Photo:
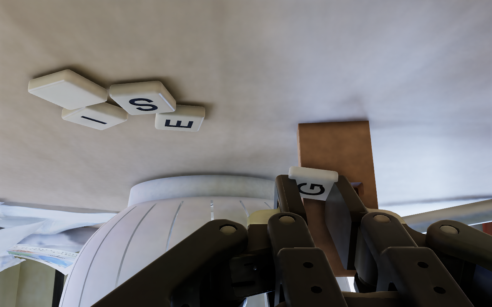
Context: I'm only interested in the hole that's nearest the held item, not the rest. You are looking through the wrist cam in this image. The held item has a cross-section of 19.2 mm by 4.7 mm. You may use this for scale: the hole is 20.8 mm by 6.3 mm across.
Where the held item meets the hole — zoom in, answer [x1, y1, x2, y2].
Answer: [220, 110, 390, 280]
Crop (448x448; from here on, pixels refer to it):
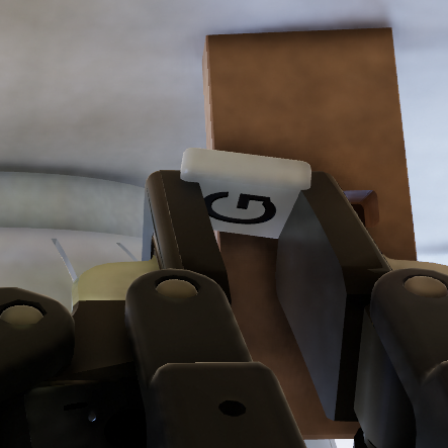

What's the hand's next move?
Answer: Tilt the held item's tail end 3° left and 15° down in the image, pivoting on its leading end. Roll it 9° counterclockwise, as seen from its tail end. Move the held item 14.0 mm right and 2.3 mm up in the image. Then guide it straight in.

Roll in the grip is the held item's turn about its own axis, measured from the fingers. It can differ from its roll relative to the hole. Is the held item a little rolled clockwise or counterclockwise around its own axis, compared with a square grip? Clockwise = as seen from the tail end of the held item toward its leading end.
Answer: Clockwise

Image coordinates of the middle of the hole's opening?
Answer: (315, 210)

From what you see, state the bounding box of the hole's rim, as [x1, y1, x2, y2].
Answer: [250, 189, 380, 231]

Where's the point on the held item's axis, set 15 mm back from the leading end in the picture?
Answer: (244, 179)

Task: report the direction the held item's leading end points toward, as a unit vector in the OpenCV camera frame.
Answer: [0.01, 0.52, 0.85]

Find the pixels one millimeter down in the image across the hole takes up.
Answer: 6.0

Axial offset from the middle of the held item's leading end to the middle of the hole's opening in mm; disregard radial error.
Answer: Hard to tell when looking along the axis: probably 0 to 18 mm. A side view would settle it.

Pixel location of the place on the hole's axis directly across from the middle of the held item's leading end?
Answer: (317, 206)

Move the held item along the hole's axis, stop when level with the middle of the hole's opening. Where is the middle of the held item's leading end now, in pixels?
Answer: (230, 225)

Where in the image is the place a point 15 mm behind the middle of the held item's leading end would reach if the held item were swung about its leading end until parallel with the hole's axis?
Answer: (239, 203)
